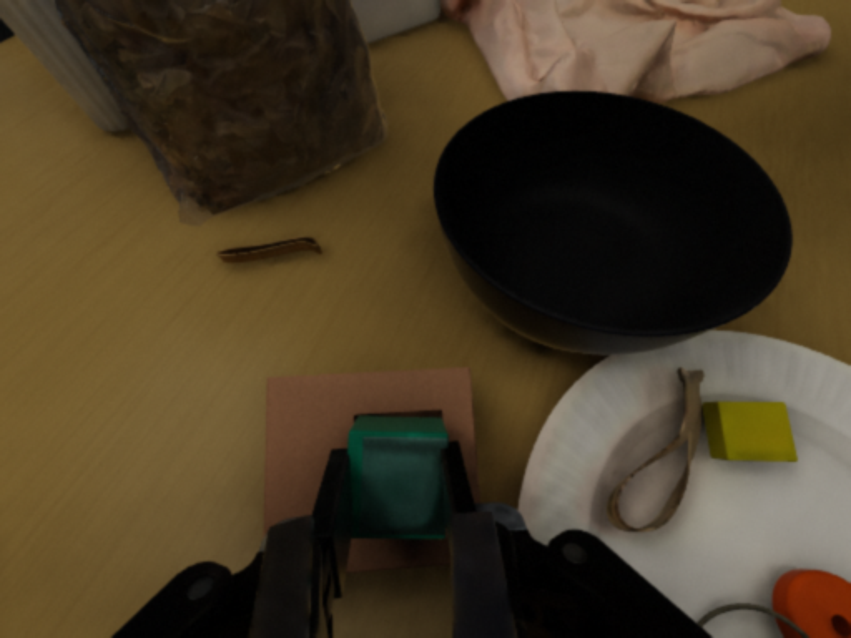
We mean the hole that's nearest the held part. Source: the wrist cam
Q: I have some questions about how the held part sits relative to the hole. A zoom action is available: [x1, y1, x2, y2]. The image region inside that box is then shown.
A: [330, 360, 510, 540]
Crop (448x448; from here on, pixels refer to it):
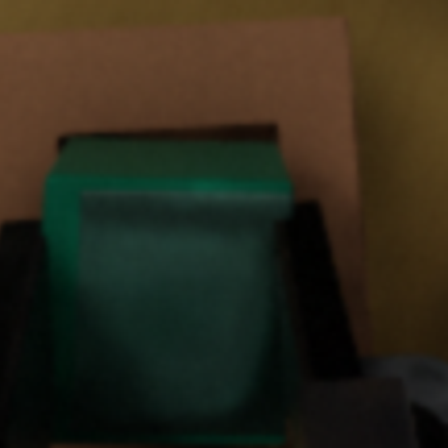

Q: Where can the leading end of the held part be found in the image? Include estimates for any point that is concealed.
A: (170, 250)

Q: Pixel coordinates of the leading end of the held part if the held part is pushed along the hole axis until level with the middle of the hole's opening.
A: (170, 246)

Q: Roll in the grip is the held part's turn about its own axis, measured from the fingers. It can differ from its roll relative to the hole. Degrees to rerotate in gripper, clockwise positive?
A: -6°

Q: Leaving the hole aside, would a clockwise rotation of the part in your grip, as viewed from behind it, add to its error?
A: Yes

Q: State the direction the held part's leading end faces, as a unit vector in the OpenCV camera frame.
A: [-0.04, 0.04, 1.00]

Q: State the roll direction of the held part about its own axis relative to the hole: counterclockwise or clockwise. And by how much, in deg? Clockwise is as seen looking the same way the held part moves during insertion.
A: Clockwise, 5°

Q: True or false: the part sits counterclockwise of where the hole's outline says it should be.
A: False.

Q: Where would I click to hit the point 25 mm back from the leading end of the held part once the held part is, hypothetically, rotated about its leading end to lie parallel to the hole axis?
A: (169, 282)

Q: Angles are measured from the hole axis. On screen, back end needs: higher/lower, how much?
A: Higher, 9°

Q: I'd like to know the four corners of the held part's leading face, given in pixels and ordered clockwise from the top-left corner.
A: (68, 136), (278, 141), (271, 365), (59, 361)

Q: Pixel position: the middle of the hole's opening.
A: (173, 249)

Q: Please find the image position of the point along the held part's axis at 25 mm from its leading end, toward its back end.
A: (165, 312)
